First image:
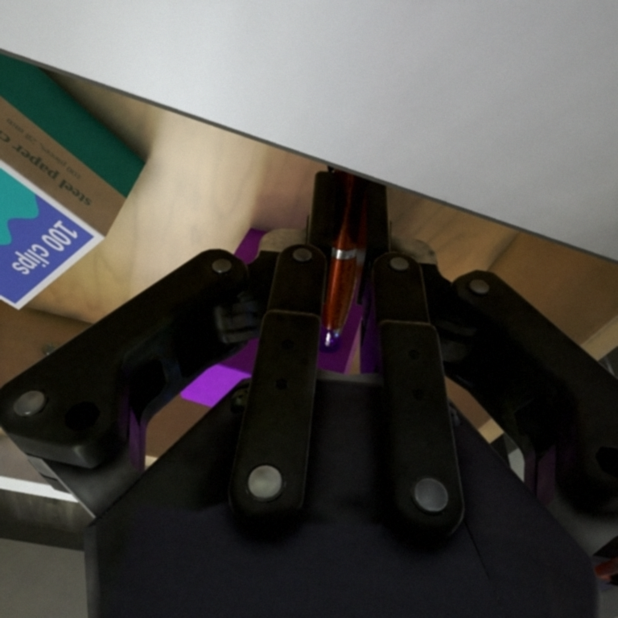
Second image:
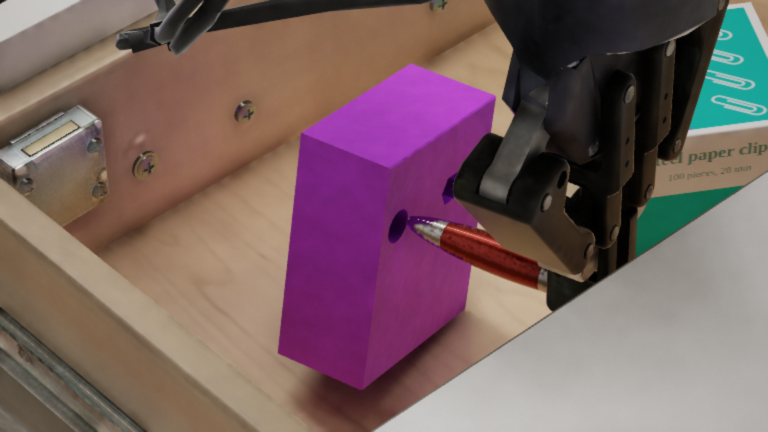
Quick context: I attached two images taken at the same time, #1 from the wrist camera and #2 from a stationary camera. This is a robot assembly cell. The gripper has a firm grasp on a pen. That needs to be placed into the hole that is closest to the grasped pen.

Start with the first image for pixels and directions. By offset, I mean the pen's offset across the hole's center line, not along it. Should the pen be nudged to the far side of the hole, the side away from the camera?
Yes
